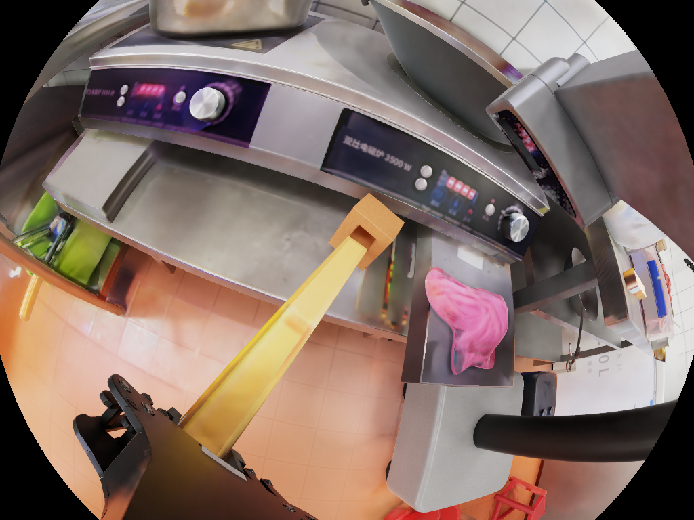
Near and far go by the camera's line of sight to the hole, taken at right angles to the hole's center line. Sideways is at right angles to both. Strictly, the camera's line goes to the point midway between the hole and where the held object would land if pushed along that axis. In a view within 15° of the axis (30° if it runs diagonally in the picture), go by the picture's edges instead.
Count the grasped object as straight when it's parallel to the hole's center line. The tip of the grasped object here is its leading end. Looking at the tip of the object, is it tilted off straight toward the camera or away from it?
Away
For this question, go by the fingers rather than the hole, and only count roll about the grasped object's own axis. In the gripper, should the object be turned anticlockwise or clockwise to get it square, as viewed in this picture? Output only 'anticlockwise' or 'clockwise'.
clockwise
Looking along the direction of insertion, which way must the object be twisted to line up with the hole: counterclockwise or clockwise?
clockwise
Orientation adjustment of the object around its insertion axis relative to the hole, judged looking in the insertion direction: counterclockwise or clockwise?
clockwise
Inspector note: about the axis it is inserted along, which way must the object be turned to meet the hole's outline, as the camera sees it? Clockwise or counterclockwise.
clockwise
